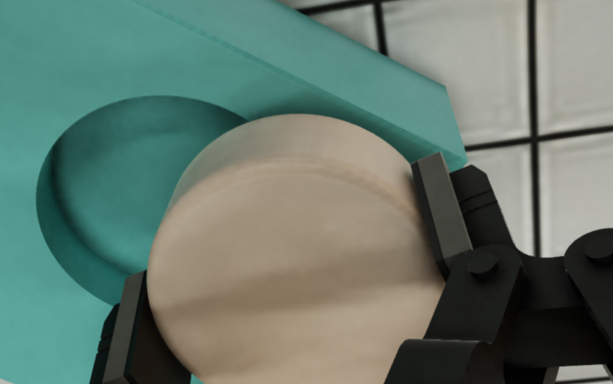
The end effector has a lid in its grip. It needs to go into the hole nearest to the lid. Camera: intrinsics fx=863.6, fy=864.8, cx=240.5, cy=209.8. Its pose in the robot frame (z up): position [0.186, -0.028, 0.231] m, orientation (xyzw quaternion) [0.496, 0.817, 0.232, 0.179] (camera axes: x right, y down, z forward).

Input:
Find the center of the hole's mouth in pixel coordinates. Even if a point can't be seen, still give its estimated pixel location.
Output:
[171, 218]
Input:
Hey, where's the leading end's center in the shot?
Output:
[299, 240]
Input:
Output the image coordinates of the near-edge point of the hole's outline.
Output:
[179, 96]
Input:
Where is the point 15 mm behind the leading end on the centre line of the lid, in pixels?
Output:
[296, 272]
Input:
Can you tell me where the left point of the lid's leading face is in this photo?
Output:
[167, 220]
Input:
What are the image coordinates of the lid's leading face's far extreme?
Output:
[281, 349]
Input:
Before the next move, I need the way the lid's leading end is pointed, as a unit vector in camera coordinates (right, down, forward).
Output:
[0.11, -0.44, 0.89]
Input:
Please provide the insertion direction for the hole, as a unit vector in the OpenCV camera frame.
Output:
[0.06, -0.56, 0.83]
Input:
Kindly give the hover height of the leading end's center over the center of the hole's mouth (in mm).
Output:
7.6
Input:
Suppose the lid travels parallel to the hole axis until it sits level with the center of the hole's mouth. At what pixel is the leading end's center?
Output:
[299, 222]
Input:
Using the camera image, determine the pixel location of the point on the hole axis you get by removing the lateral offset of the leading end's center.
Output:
[167, 236]
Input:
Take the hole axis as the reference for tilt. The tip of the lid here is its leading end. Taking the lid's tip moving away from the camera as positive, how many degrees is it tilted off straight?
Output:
7°
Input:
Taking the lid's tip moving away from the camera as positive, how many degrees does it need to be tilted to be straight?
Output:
-7°
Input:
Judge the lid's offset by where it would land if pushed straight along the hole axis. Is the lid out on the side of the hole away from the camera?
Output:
No
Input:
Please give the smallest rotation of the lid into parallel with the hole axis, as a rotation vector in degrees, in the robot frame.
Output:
[-6, 6, 0]
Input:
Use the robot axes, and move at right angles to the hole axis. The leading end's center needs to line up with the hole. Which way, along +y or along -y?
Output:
-y
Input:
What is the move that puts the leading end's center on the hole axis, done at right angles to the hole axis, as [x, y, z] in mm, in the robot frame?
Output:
[14.4, -28.1, 0.0]
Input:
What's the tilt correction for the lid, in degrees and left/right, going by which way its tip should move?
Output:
4° left
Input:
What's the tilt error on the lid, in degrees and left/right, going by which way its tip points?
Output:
4° right
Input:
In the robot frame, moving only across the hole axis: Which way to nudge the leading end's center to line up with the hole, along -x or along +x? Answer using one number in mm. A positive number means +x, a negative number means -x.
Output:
14.4
